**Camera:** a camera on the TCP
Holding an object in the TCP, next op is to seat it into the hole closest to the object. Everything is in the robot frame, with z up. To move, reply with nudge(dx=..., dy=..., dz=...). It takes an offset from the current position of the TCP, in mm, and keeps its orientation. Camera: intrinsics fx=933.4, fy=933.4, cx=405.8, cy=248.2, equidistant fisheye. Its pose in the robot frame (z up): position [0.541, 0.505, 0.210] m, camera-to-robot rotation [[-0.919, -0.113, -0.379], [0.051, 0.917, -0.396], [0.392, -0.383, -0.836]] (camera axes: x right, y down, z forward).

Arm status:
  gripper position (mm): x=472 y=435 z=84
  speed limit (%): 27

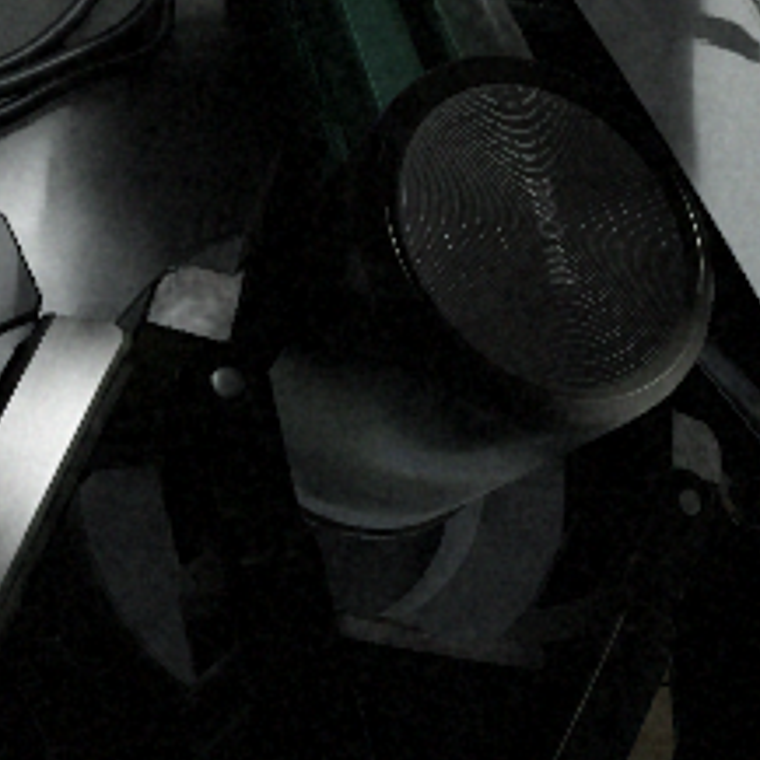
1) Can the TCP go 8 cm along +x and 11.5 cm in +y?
nudge(dx=80, dy=115, dz=0)

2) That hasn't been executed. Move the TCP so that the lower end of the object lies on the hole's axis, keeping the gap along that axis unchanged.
nudge(dx=2, dy=15, dz=0)
